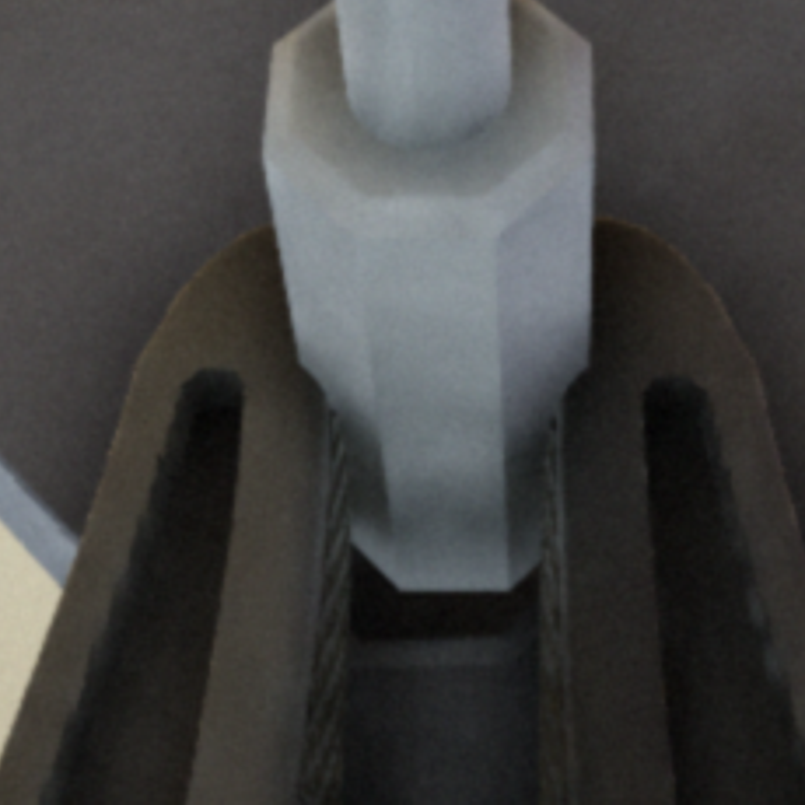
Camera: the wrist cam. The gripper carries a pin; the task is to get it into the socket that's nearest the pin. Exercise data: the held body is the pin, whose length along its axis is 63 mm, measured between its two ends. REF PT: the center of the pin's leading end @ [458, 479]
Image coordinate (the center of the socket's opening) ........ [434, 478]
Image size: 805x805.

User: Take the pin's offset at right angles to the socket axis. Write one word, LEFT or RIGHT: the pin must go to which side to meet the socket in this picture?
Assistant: LEFT

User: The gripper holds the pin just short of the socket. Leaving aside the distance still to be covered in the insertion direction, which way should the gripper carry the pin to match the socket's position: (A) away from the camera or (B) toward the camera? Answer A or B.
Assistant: A

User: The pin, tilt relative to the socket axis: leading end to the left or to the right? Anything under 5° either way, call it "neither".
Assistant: left

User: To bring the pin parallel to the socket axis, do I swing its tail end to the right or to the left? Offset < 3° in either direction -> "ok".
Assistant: left

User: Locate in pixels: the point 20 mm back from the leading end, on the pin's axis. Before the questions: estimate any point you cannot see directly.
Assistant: [441, 254]

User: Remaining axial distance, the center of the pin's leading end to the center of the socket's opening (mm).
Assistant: 5.4 mm

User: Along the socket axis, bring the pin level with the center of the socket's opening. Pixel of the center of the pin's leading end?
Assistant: [474, 526]

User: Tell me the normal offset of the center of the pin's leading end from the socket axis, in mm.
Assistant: 3.3
